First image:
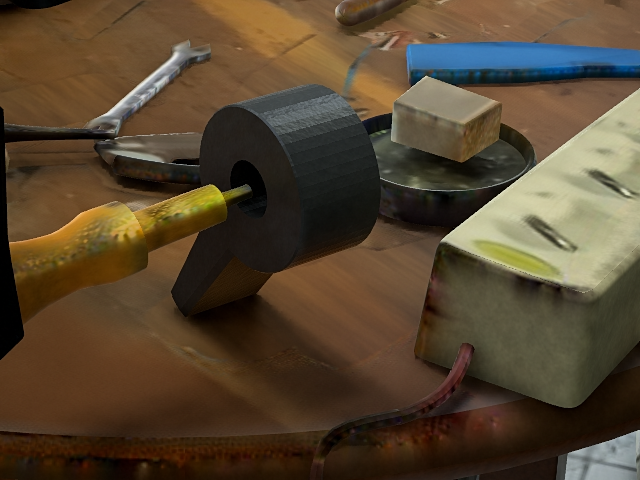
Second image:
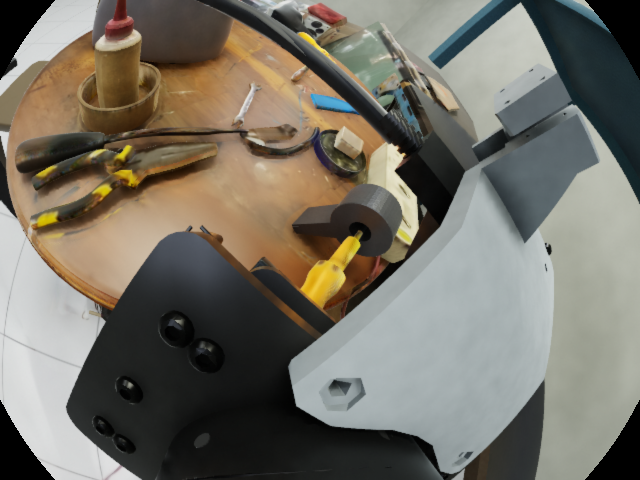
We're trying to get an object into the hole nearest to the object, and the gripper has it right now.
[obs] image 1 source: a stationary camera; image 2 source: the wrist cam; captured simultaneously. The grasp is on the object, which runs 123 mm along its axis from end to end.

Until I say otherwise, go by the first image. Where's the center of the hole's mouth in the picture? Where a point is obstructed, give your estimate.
[248, 190]
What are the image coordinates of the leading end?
[248, 191]
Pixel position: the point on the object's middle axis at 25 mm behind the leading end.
[174, 219]
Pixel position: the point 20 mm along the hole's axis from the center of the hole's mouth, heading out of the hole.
[190, 207]
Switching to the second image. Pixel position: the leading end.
[360, 232]
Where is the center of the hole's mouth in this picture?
[359, 231]
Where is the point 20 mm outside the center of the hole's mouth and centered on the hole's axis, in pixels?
[348, 249]
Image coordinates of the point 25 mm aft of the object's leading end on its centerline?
[343, 256]
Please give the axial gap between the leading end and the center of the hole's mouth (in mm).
0
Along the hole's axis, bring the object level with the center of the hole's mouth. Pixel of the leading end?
[360, 232]
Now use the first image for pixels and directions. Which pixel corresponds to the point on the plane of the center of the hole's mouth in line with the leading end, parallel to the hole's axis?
[249, 190]
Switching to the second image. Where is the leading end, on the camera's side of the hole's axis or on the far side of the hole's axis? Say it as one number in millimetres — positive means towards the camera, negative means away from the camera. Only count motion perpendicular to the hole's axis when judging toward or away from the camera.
0
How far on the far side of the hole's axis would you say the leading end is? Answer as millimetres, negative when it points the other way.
0
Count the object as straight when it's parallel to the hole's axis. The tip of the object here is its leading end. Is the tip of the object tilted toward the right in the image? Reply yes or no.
yes
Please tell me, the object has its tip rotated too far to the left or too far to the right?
Too far to the right.
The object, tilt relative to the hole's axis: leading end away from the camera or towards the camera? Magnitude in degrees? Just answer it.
4° towards
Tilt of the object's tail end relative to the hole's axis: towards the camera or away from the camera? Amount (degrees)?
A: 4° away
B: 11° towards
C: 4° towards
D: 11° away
A
